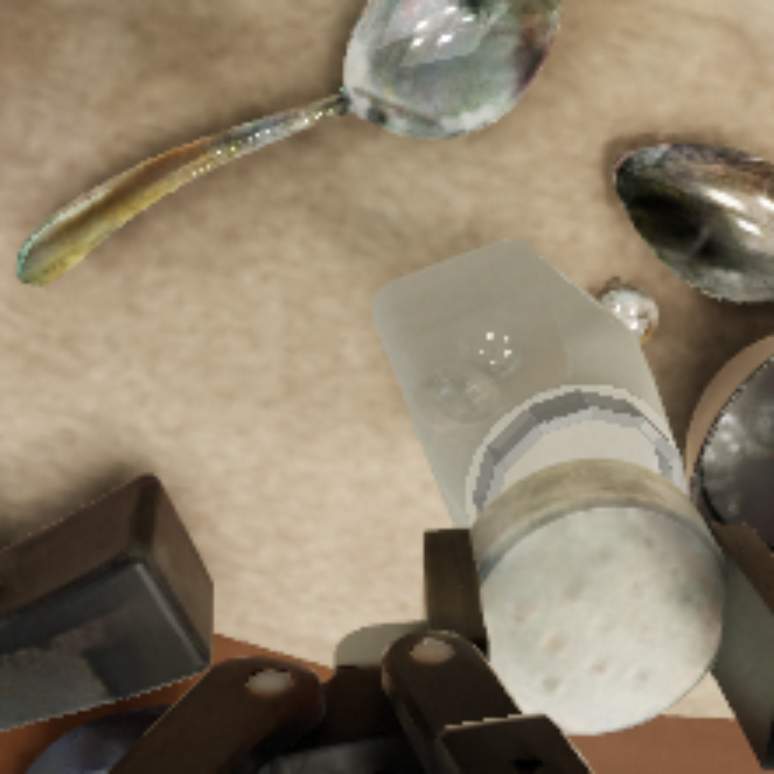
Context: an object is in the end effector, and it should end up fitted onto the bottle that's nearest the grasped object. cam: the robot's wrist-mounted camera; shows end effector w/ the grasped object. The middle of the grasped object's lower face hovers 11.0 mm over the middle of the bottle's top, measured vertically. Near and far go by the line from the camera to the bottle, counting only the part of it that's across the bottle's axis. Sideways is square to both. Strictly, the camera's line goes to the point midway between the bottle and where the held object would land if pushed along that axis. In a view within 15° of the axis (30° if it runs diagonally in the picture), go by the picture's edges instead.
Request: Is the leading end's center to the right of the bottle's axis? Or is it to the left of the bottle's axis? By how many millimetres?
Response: 5.9 mm left
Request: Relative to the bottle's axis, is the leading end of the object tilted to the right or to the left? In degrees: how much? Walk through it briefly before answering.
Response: Leading end at (583, 573)
10 mm back along its center line: (594, 606)
If it were straight, that would be at (599, 604)
The difference has a component of 5.8 px to the left
At about 6.69 px/mm, that's 5.8 / 6.69 = 0.9 mm
Its back end leans asin(0.9 / 10) = 5° that way, so its leading end points to the right
Answer: 5° right
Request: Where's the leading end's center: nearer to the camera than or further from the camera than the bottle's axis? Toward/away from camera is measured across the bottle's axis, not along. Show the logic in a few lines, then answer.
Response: Leading end at (583, 573), bottle at (588, 510)
Gap along the axis ≈ 11.0 mm
Pushed straight on, it lands at (566, 543)
Its miss has a component of 17.2 px further from the camera
Scale that way ≈ 5.31 px/mm
Offset = 17.2 / 5.31 = 3.2 mm
Answer: Further
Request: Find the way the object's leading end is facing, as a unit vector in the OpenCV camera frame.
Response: [-0.02, -0.48, 0.88]
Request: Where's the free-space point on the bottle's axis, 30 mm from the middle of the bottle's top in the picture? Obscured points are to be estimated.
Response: (642, 597)
